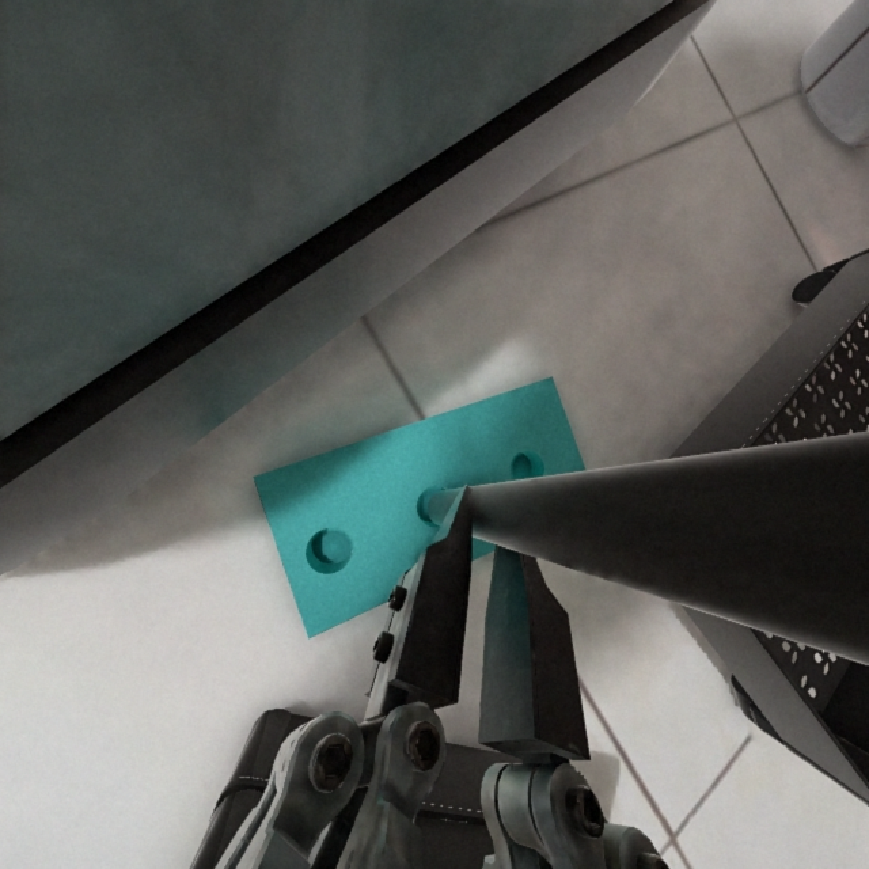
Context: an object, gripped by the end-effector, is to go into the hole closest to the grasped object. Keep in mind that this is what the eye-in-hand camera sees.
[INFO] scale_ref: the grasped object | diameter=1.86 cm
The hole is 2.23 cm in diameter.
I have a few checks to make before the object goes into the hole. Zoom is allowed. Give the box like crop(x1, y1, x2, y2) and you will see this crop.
crop(370, 460, 510, 600)
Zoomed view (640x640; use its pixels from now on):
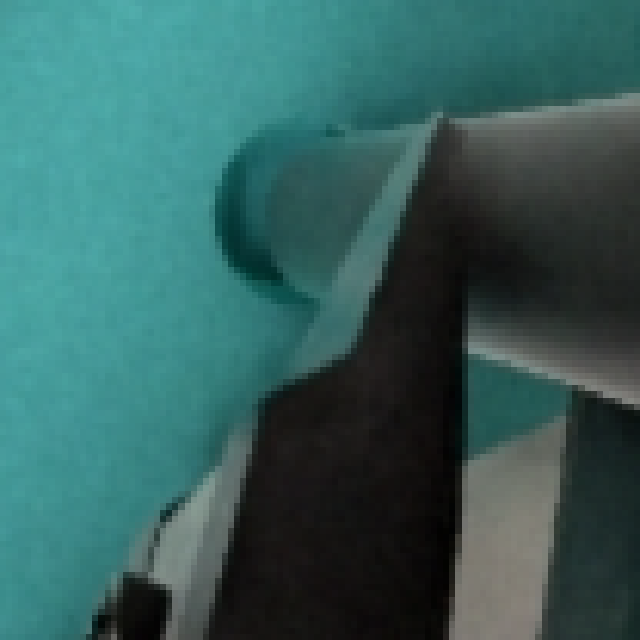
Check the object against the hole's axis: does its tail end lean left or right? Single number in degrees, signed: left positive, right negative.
-1
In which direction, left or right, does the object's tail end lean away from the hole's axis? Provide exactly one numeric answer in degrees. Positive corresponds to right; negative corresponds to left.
1
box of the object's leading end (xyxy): [263, 137, 418, 304]
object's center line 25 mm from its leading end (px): [408, 225]
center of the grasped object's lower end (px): [342, 219]
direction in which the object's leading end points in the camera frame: [-0.23, 0.22, 0.95]
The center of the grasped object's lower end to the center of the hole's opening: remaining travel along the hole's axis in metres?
Unclear from this far: roughly 0.0000 to 0.0140 m. A closer look would help.
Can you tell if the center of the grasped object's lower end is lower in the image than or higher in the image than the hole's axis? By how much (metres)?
0.0003 m lower
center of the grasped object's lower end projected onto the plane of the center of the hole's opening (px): [331, 213]
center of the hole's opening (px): [306, 210]
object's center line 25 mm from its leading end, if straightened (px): [404, 260]
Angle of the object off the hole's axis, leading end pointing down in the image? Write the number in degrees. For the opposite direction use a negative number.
7
